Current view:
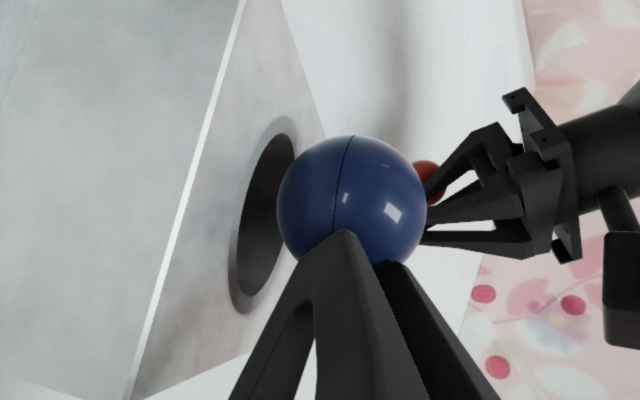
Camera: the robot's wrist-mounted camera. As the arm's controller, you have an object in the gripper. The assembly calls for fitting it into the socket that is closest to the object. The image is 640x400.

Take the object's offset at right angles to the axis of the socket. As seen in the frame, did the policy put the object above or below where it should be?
Above
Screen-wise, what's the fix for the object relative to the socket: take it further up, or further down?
Take it further down on the screen.
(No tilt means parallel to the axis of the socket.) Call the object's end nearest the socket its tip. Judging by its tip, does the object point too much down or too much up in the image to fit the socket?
down
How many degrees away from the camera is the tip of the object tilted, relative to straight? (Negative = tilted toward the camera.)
5°
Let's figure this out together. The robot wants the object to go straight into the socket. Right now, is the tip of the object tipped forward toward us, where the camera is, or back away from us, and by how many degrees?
Back away from us, 5 degrees.
